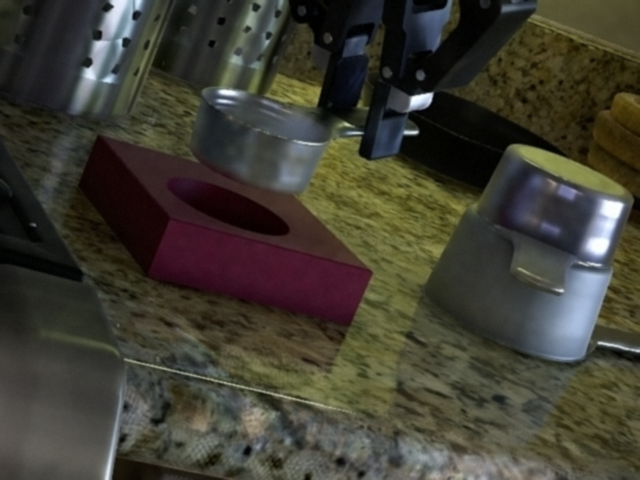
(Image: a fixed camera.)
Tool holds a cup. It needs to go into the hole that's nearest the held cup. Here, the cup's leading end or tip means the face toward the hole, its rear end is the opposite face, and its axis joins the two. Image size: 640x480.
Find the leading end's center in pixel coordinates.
(247, 169)
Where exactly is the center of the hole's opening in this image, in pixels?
(228, 206)
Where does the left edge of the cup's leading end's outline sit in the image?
(188, 147)
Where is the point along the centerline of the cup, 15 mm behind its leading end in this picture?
(258, 137)
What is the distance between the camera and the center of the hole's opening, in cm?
76.7 cm
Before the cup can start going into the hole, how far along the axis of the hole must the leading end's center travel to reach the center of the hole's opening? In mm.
18 mm
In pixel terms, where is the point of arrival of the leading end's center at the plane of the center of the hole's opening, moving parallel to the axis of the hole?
(232, 205)
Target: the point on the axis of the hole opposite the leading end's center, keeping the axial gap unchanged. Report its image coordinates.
(243, 169)
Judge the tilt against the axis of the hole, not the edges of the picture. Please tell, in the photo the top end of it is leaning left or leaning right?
left
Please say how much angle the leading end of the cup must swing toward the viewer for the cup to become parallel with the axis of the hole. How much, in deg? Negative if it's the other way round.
3.0
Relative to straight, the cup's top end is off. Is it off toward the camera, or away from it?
toward
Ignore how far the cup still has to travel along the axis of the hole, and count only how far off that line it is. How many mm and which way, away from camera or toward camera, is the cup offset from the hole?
4 mm away from the camera.
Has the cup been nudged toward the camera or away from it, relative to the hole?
Away from it
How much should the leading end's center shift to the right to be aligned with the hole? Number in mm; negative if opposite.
-2
